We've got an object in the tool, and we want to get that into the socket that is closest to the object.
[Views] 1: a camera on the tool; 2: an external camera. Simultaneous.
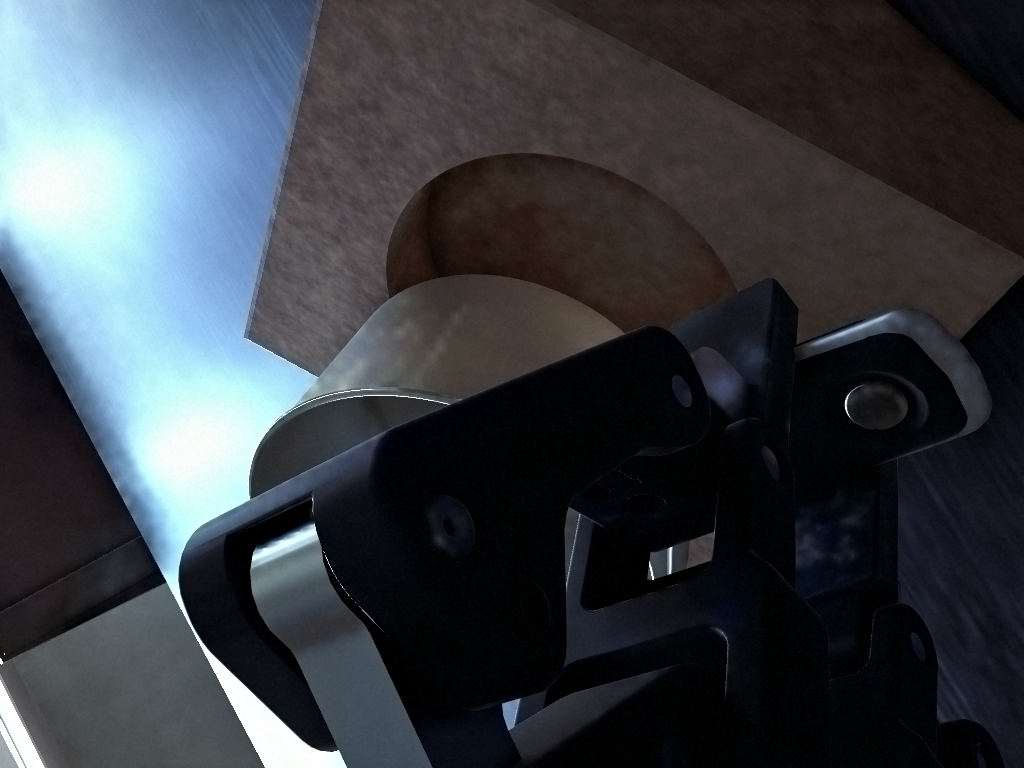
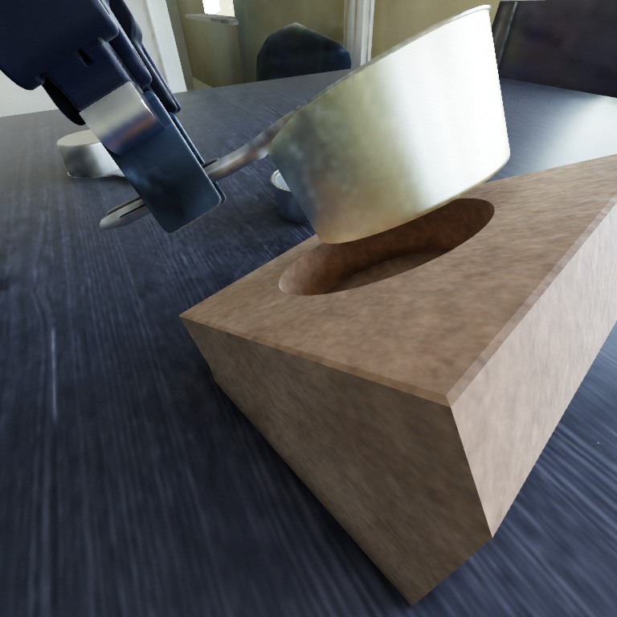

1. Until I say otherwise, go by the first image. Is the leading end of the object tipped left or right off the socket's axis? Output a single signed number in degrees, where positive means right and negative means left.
-3
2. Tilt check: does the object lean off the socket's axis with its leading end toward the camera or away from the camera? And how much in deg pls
3° away
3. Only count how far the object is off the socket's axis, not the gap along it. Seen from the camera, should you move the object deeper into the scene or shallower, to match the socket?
Shallower
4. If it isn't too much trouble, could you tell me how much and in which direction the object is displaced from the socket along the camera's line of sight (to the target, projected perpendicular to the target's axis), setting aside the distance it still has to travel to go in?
24.1 mm away from the camera
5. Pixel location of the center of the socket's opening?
(558, 323)
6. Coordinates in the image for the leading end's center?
(512, 412)
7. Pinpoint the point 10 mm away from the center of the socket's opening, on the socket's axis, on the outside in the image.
(543, 351)
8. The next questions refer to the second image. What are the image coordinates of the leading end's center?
(405, 199)
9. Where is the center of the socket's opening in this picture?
(375, 242)
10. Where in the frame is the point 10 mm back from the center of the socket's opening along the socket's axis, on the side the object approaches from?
(367, 218)
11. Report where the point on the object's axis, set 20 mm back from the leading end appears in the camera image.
(387, 152)
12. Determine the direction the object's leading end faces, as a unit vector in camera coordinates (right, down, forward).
[0.45, 0.83, 0.33]
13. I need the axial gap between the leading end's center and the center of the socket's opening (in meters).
0.0079
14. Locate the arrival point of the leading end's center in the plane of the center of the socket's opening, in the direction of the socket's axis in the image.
(410, 217)
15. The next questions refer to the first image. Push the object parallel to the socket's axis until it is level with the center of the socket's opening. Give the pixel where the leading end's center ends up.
(524, 390)
